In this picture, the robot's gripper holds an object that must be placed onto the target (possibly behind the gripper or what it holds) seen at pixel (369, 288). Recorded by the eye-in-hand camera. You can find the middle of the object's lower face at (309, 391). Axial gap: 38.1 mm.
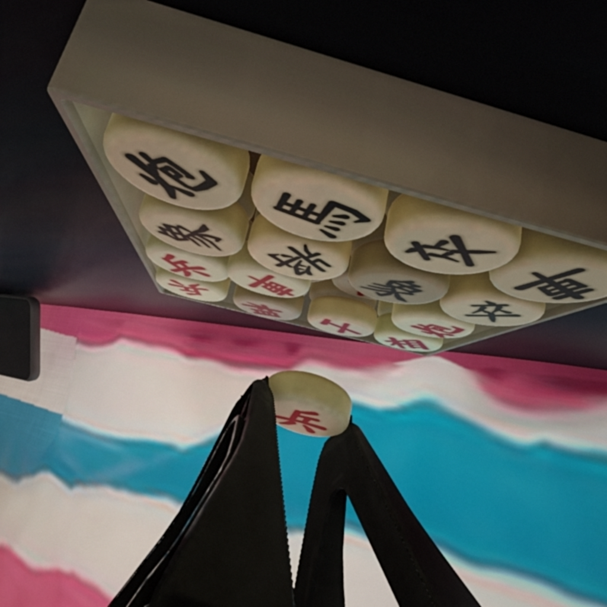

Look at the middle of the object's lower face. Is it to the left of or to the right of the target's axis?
left
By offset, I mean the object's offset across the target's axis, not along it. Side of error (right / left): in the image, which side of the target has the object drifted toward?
Left
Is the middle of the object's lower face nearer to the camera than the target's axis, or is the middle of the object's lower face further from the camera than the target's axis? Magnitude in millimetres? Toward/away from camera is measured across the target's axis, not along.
7.4 mm nearer
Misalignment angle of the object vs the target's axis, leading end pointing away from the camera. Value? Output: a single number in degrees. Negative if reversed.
20
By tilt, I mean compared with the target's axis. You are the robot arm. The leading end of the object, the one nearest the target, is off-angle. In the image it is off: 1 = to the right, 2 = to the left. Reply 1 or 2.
1
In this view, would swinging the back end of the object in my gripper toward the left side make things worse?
Yes
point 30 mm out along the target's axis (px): (354, 375)
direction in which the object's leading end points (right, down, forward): [0.25, -0.77, 0.59]
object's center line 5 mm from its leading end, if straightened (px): (306, 407)
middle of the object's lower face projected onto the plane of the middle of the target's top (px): (332, 273)
